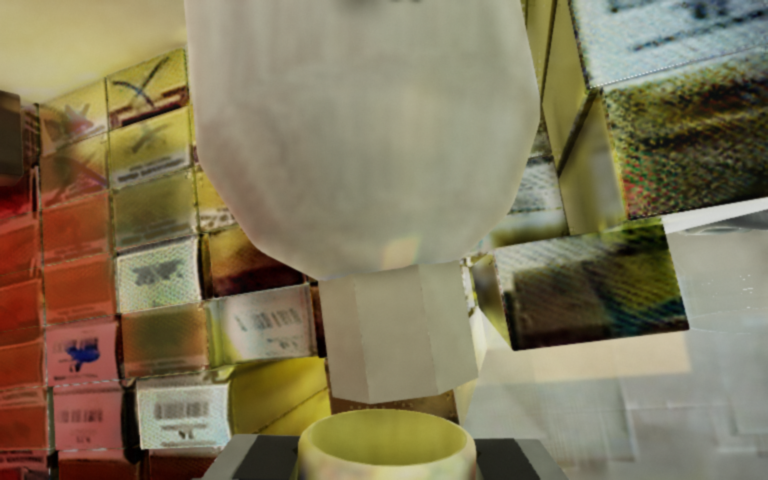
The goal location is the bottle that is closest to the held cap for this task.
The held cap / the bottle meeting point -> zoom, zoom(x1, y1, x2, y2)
zoom(220, 90, 610, 480)
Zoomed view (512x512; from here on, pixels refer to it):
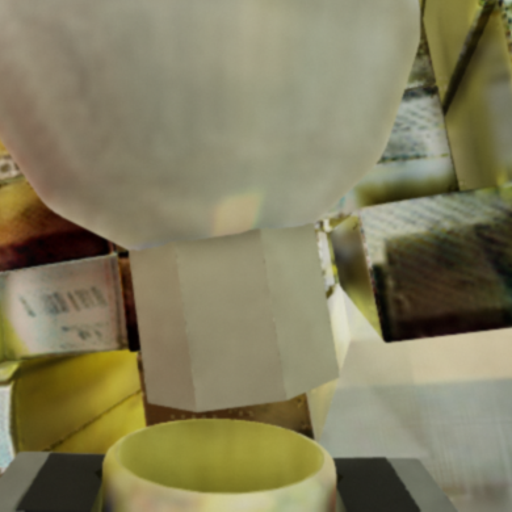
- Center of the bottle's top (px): [243, 380]
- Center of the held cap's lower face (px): [219, 449]
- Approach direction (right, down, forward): [-0.15, -0.98, 0.12]
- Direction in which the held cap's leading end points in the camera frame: [0.02, -0.99, 0.13]
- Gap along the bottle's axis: 10 mm
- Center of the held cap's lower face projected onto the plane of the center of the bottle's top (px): [209, 381]
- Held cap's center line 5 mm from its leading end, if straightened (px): [224, 484]

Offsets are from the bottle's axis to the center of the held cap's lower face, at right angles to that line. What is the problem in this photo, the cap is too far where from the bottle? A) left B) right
A

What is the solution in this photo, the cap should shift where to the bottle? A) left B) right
B

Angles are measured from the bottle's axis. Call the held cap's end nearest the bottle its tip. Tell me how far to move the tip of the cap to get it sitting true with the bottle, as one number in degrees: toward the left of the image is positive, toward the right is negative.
10°

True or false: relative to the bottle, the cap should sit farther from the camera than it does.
False

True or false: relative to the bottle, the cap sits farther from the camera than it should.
True
